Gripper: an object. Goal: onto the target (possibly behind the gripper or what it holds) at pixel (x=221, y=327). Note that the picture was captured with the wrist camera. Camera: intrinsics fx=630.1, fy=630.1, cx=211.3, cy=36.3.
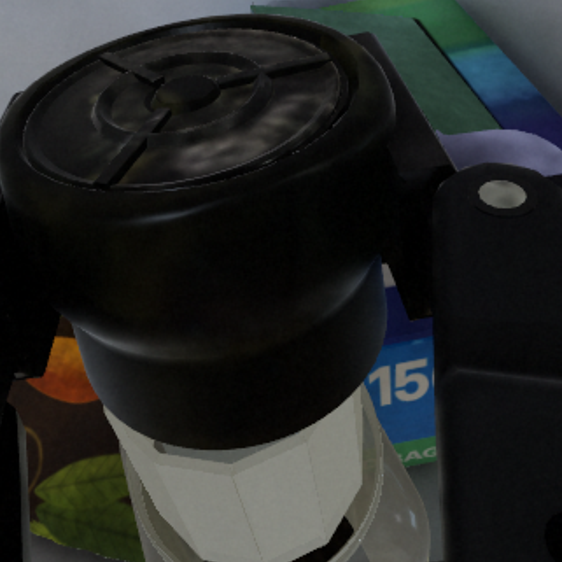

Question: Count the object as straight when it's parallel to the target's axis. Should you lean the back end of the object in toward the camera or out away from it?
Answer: toward
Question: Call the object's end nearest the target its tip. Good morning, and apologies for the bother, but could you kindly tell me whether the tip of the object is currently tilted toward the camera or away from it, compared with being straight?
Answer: Toward
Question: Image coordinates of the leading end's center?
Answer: x=231, y=307
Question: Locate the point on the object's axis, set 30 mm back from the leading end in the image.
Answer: x=194, y=145
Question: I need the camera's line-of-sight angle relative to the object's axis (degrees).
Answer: 44 degrees
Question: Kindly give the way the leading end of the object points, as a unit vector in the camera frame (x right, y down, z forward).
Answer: [0.18, 0.91, 0.38]
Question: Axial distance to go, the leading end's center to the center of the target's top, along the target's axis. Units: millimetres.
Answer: 4.3 mm
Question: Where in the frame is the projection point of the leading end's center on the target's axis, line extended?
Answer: x=216, y=312
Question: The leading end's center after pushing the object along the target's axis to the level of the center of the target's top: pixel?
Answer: x=235, y=322
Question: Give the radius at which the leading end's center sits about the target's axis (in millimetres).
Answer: 2.4 mm
